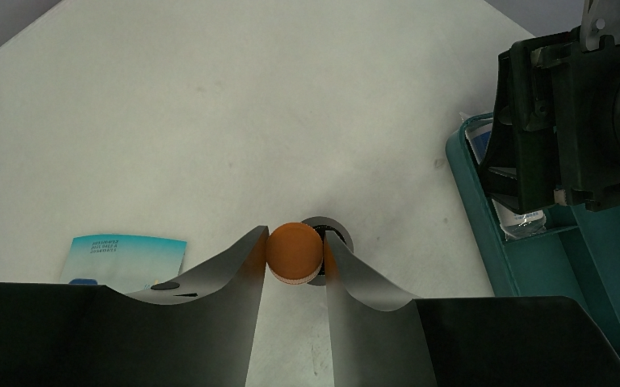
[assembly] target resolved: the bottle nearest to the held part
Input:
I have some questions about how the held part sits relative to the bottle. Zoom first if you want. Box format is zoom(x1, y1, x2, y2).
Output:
zoom(230, 190, 390, 350)
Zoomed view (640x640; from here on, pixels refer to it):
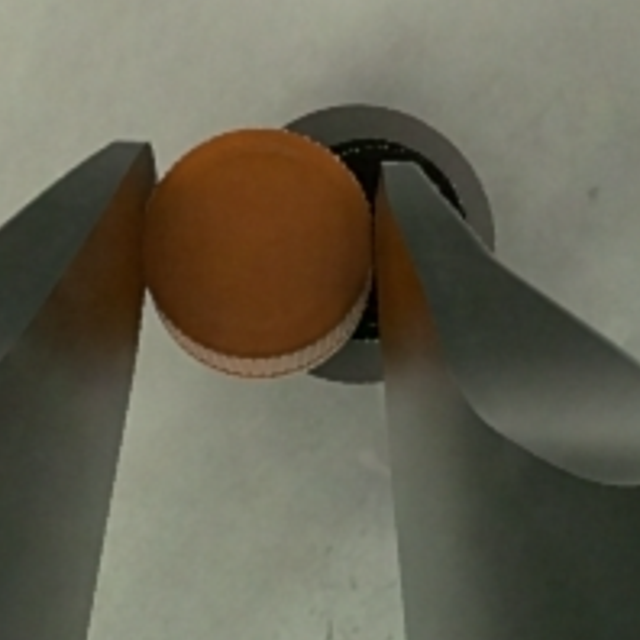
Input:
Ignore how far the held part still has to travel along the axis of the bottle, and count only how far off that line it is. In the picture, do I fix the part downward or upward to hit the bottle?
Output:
Fix it upward in the picture.
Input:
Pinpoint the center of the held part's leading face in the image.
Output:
(261, 266)
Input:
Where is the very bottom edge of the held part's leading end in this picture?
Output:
(259, 381)
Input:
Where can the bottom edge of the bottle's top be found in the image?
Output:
(380, 326)
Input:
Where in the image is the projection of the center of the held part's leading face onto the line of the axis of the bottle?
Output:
(381, 234)
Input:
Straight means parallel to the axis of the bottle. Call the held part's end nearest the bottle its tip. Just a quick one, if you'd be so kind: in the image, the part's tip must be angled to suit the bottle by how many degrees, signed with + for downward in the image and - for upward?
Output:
-12°
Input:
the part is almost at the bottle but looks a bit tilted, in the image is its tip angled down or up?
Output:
its tip is angled down.
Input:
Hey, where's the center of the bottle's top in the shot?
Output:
(379, 234)
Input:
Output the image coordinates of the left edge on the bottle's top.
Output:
(290, 234)
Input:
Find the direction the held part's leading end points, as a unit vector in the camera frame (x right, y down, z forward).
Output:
[-0.01, 0.41, 0.91]
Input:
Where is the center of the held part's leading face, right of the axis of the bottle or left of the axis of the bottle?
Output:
left
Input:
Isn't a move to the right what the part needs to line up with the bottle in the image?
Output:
Yes
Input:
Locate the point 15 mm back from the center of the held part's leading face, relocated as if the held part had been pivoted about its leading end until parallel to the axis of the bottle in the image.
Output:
(261, 266)
